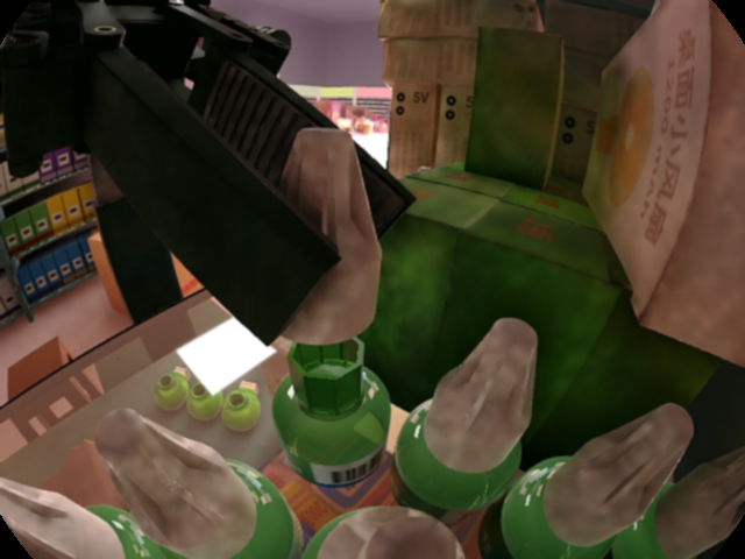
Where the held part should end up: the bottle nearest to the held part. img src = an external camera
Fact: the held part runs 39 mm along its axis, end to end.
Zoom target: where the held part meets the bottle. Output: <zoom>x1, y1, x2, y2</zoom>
<zoom>120, 0, 520, 400</zoom>
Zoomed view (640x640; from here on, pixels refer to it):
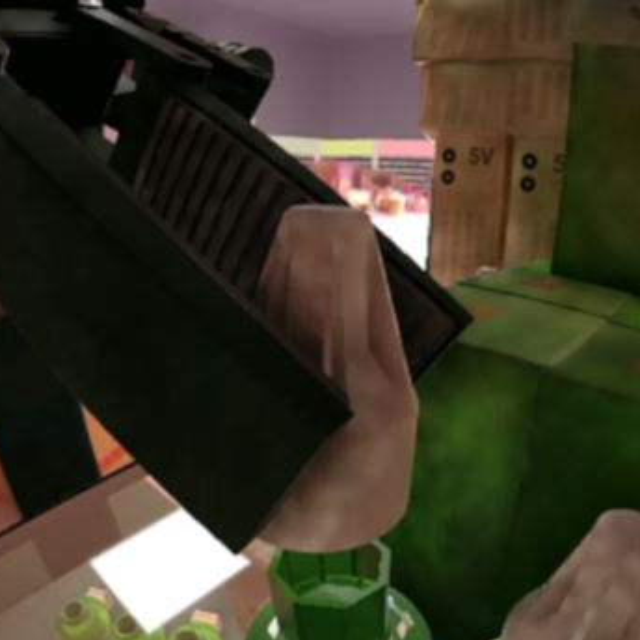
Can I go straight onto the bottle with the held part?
Not yet. Tilt the held part's back end 3 degrees left, pivoting on its bottom. Shift the held part 1 mm right and 2 mm away from the camera. Then push it straight on.
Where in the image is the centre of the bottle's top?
[329, 561]
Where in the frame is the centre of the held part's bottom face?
[316, 489]
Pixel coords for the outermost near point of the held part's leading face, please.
[320, 554]
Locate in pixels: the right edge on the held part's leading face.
[407, 487]
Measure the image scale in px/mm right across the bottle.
5.9
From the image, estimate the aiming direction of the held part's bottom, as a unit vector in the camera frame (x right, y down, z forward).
[-0.11, 0.84, 0.53]
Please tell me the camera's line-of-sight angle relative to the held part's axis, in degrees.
53
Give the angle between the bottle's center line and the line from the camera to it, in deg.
46
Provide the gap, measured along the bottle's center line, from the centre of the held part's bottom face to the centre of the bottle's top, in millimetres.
16
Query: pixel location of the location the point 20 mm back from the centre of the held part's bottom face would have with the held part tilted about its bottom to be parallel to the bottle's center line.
[309, 359]
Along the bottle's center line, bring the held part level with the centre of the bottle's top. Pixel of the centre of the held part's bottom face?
[323, 568]
